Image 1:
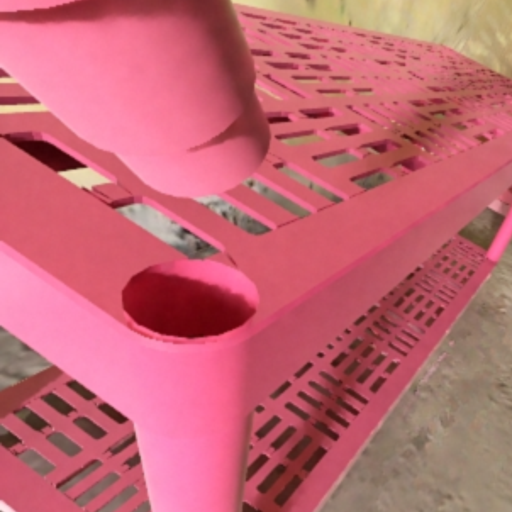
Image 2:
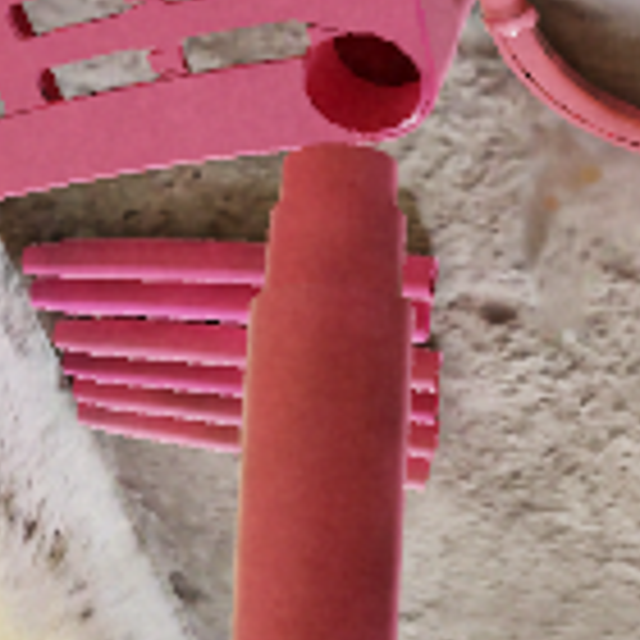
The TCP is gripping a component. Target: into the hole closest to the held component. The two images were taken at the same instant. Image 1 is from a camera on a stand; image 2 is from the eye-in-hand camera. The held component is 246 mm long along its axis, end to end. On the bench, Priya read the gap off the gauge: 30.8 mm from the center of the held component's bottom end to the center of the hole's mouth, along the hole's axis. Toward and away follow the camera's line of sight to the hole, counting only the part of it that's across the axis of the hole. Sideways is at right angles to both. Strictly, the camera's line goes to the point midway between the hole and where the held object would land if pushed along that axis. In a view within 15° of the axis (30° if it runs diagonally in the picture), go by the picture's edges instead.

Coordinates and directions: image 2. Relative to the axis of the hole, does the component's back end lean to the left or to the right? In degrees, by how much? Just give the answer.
right, 20.2 deg
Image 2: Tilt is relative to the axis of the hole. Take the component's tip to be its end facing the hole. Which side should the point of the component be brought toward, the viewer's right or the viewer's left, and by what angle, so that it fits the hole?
The viewer's right, 20.2°
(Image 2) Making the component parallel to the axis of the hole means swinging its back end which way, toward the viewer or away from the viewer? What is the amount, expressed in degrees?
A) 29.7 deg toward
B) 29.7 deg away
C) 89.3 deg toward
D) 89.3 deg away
A
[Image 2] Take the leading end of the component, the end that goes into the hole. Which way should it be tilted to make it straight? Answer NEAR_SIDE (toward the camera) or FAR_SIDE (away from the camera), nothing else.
FAR_SIDE
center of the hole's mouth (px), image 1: [195, 295]
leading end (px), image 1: [200, 139]
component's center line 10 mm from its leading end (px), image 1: [154, 71]
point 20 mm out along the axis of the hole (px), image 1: [193, 198]
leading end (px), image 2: [341, 167]
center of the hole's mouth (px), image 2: [362, 83]
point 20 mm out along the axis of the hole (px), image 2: [335, 131]
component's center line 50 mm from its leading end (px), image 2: [323, 469]
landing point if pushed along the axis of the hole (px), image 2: [381, 88]
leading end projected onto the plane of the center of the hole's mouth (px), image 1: [202, 308]
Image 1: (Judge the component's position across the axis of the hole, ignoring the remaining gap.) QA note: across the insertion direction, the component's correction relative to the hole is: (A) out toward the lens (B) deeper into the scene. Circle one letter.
B
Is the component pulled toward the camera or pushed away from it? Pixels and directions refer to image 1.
pulled
